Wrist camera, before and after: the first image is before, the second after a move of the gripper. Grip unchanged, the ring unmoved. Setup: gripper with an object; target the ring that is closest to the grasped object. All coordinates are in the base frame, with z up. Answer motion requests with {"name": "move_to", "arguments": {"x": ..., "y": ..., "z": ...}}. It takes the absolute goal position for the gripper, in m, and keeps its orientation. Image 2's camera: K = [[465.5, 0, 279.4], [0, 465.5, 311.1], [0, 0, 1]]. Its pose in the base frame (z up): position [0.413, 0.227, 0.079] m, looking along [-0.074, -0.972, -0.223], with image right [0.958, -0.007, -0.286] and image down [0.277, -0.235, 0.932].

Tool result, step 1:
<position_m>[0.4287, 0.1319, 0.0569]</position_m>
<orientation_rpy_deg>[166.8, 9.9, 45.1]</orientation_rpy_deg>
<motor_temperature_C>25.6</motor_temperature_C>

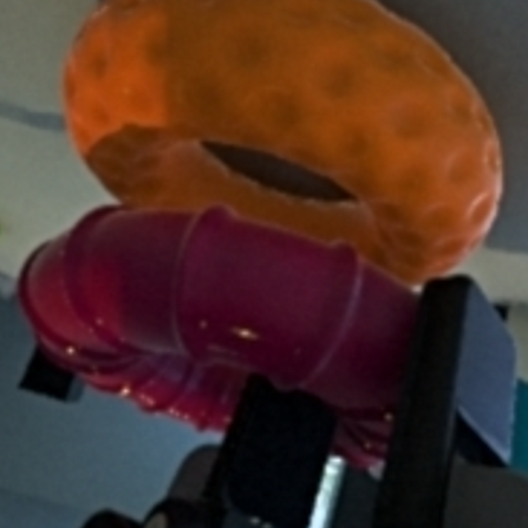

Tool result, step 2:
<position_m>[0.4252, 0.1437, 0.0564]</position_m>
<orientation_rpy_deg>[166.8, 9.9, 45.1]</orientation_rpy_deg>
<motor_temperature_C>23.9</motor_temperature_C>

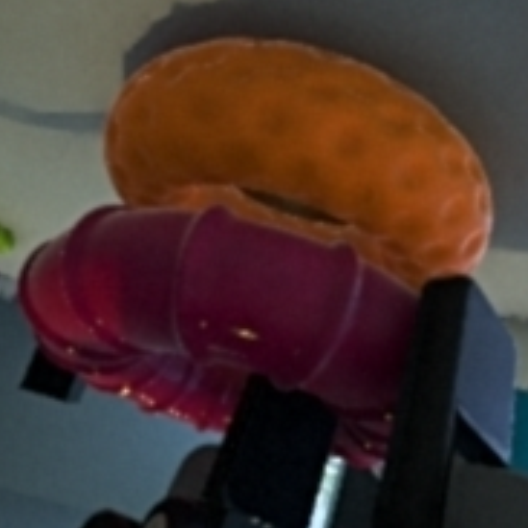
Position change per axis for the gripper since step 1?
[-0.0035, 0.0118, -0.0005]
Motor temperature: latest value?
23.9 C
